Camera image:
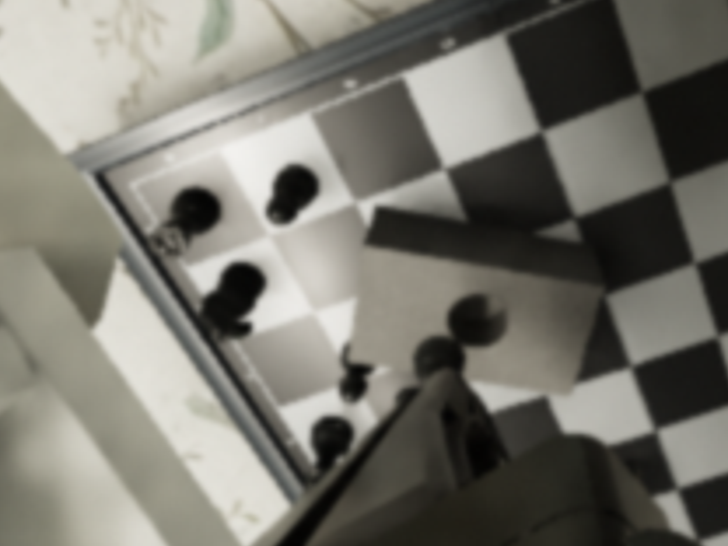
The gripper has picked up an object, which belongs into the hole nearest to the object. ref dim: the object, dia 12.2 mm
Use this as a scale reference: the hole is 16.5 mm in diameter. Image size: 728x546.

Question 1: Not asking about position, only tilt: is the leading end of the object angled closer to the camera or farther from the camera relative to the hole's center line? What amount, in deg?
Unclear from this view: probably between 19.0° closer and 15.0° farther. I'd look again from closer, or from another side.

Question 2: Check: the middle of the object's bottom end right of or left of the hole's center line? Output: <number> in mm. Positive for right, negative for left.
-9.2

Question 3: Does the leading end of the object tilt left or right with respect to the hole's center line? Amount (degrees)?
Hard to tell from this view: probably between 15.0° left and 20.0° right. I'd look again from closer, or from another side.

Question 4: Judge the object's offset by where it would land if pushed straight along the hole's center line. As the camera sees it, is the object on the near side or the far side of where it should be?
the near side

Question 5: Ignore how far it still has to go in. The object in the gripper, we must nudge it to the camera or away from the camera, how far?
Away from the camera, 3.4 mm.

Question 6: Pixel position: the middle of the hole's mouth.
[477, 321]

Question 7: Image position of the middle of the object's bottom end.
[439, 356]

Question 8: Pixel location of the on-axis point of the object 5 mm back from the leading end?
[438, 368]

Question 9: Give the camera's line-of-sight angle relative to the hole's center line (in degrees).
31.2°

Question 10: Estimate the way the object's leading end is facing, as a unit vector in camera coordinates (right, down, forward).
[-0.02, -0.43, 0.90]

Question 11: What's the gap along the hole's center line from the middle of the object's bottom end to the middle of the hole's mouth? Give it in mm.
21.9 mm

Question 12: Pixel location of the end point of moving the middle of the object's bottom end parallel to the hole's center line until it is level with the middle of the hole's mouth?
[443, 309]
